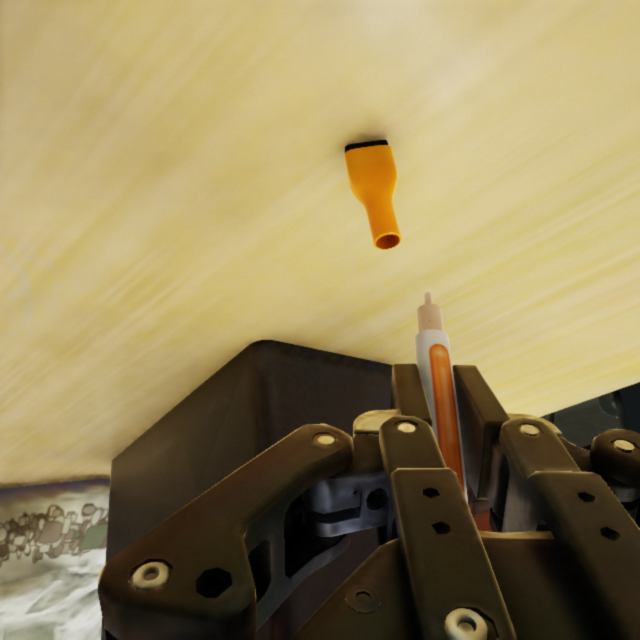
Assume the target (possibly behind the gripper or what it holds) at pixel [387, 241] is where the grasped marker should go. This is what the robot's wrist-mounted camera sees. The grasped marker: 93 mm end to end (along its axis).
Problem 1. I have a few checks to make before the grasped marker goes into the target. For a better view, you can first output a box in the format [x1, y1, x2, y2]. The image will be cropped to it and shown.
[310, 160, 530, 380]
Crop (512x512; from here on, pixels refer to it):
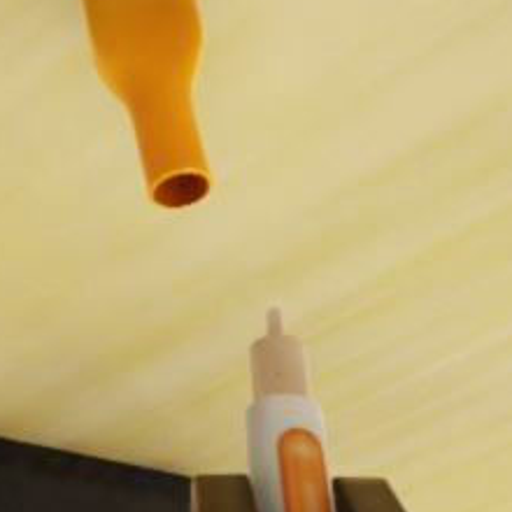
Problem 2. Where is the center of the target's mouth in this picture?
(181, 190)
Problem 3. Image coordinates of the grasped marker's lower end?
(272, 308)
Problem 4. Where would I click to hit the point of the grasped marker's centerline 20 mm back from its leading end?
(283, 429)
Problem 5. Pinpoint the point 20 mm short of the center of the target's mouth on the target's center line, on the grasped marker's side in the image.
(206, 297)
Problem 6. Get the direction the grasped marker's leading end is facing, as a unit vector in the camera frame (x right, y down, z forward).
[0.04, -0.82, 0.57]
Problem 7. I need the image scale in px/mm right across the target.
6.4
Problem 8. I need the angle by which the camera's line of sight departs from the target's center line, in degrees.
54.9
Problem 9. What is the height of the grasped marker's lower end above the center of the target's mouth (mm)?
29.0
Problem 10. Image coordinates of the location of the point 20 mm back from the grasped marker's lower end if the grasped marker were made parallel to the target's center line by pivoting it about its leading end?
(306, 435)
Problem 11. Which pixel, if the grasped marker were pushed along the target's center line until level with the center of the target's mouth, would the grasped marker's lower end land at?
(229, 146)
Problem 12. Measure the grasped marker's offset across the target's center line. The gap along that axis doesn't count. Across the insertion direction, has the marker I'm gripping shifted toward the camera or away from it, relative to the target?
It has shifted toward the camera.
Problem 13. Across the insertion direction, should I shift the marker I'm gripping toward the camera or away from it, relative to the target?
I should shift it away from the camera.
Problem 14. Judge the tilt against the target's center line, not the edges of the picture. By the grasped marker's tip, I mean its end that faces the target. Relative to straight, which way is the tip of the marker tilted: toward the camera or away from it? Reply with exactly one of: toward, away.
away
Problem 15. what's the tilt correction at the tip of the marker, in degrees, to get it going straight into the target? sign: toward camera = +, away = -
+8.5°
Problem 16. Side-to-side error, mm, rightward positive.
8.8 mm
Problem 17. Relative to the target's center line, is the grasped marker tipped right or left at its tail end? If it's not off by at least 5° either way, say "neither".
left
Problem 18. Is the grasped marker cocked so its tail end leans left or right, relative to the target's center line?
left
